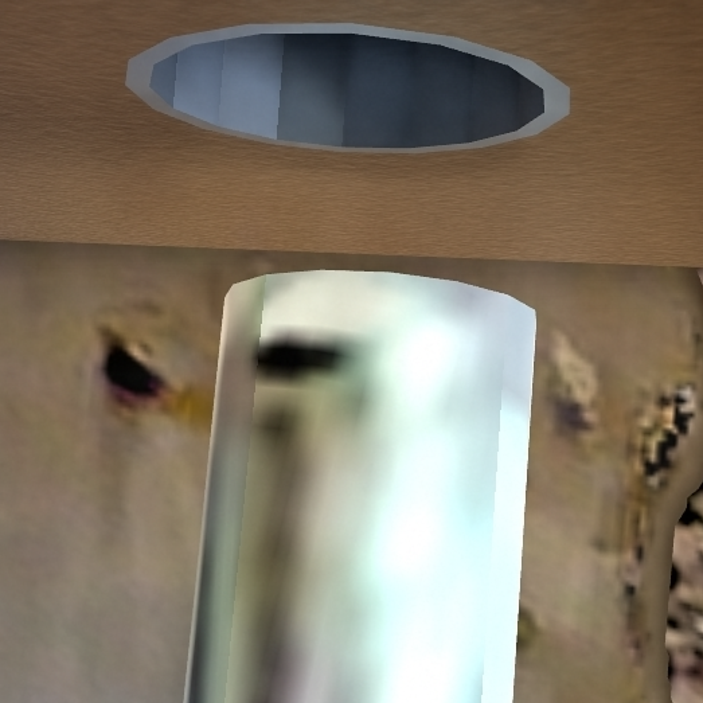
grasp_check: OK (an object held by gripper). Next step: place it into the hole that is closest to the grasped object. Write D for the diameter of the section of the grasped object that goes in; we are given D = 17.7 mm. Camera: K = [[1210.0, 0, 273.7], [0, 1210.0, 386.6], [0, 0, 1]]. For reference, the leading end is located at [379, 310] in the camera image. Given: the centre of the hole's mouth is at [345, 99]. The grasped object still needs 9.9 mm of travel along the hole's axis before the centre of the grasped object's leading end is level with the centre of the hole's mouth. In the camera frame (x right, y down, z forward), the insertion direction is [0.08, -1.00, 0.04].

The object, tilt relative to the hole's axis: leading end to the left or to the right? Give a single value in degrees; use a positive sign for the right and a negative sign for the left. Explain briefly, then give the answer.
Leading end at [379, 310]
20 mm back along its center line: [350, 663]
If it were straight, that would be at [354, 658]
The difference has a component of 4.1 px to the left
At about 17.87 px/mm, that's 4.1 / 17.87 = 0.2 mm
Its back end leans asin(0.2 / 20) = 1° that way, so its leading end points to the right
Final answer: 1
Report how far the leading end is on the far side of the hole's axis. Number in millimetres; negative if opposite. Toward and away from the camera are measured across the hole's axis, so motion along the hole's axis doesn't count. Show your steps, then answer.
Leading end at [379, 310], hole at [345, 99]
Gap along the axis ≈ 9.9 mm
Pushed straight in, it lands at [391, 141]
Its miss has a component of 39.2 px further from the camera
Scale that way ≈ 4.81 px/mm
Offset = 39.2 / 4.81 = 8.1 mm
Final answer: 8.1
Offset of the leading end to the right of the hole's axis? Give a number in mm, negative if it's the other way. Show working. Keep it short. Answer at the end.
Leading end at [379, 310], hole at [345, 99]
Gap along the axis ≈ 9.9 mm
Pushed straight in, it lands at [391, 141]
Its miss has a component of 49.1 px to the right
Scale that way ≈ 18.3 px/mm
Offset = 49.1 / 18.3 = 2.7 mm
Final answer: 2.7
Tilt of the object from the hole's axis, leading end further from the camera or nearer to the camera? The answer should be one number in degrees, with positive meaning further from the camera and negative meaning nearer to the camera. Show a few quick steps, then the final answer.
If it were straight, the object would be seen about 84° from end-on
It's seen about 77° from end-on
Its back end leans 84 - 77 = 7° nearer to the camera, so its leading end points further from the camera
Final answer: 7
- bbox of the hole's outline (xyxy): [150, 33, 544, 148]
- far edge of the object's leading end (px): [374, 340]
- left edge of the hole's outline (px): [149, 88]
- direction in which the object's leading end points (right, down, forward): [0.09, -0.98, 0.15]
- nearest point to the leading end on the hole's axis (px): [331, 289]
